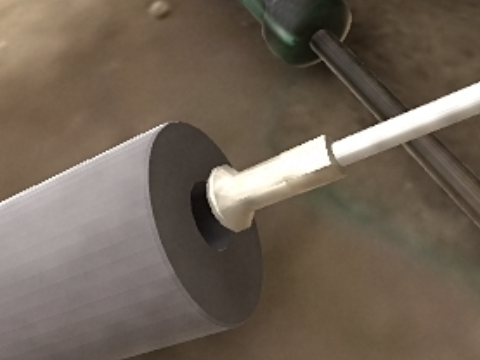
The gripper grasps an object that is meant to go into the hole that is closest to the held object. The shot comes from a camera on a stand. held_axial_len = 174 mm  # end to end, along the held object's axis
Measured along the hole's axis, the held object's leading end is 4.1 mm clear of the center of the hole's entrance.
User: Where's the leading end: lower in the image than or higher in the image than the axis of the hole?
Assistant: Higher

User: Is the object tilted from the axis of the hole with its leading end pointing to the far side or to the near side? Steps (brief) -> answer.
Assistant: If it were straight, the object would be seen about 64° from end-on
It's seen about 57° from end-on
Its rear end leans 64 - 57 = 7° to the near side, so its leading end points to the far side
=> Far side

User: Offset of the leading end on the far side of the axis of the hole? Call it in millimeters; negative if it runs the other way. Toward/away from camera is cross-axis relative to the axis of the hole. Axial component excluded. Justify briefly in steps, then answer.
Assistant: Leading end at (220,201), hole at (211,214)
Gap along the axis ≈ 4.1 mm
Pushed straight in, it lands at (196,211)
Its miss has a component of 12.9 px to the near side
Scale that way ≈ 3.29 px/mm
Offset = 12.9 / 3.29 = 3.9 mm
=> -3.9

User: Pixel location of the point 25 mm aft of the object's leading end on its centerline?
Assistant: (386,134)

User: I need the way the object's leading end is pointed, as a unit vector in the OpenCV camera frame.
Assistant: [-0.76, 0.45, 0.47]

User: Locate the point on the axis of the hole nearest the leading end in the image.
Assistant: (234,205)

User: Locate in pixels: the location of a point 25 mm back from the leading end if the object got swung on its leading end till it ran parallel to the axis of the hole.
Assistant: (391,134)

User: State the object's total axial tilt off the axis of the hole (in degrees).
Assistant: 6°
